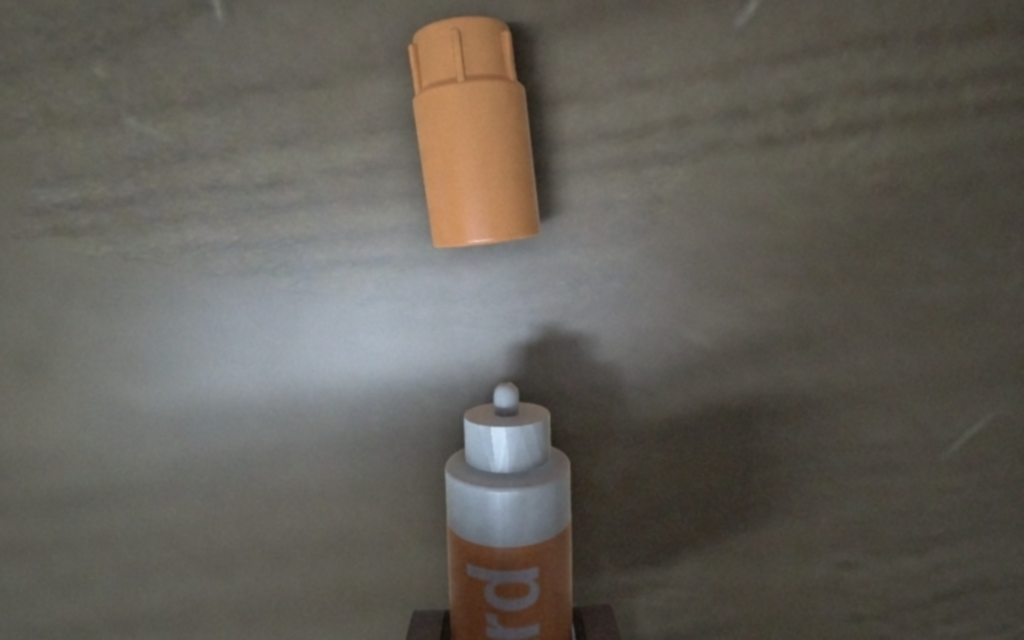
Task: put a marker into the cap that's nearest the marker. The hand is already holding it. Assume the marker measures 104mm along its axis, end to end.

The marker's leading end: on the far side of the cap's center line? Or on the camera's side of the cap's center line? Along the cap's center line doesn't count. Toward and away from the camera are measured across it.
camera's side

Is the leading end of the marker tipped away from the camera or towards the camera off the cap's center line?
away

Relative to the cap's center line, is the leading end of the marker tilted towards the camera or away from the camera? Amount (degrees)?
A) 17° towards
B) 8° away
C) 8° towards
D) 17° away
B

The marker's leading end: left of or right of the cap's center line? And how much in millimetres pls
0.1 mm right
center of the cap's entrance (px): (487, 240)
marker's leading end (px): (506, 382)
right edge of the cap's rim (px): (532, 234)
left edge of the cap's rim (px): (441, 245)
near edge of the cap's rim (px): (487, 243)
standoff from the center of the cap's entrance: 20.0 mm
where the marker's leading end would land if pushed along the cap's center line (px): (488, 244)
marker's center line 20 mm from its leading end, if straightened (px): (521, 503)
